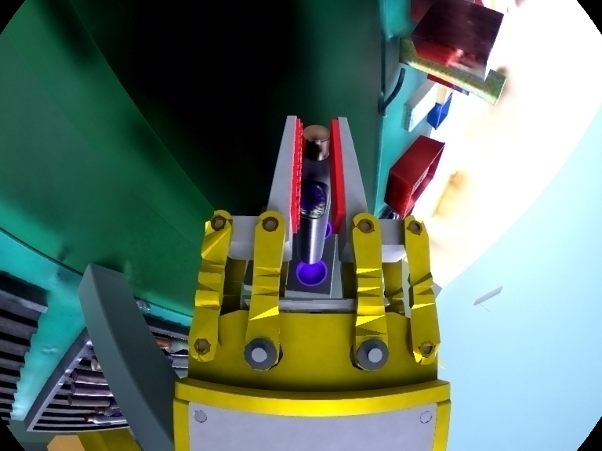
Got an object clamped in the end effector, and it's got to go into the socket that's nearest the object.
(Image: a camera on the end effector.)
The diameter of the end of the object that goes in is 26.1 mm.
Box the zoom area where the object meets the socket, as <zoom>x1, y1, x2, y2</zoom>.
<zoom>250, 190, 370, 310</zoom>
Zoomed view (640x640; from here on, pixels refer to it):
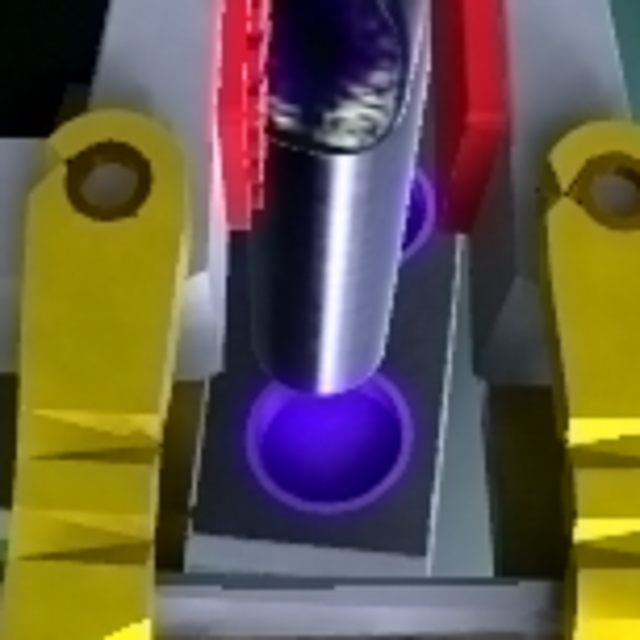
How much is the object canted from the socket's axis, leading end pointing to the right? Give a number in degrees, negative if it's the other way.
-6
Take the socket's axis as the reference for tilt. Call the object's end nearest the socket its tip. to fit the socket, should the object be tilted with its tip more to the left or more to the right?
right
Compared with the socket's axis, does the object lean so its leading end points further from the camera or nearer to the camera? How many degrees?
2 deg further
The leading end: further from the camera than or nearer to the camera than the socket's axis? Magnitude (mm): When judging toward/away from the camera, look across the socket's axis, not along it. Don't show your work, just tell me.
7.0 mm further
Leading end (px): (318, 338)
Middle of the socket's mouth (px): (328, 434)
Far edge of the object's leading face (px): (308, 280)
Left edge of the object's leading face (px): (252, 346)
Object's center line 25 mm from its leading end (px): (322, 276)
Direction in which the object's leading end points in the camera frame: [0.00, 0.54, 0.84]
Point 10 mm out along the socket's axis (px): (325, 415)
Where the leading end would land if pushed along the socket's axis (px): (329, 403)
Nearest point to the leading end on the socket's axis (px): (316, 371)
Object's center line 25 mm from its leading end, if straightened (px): (307, 274)
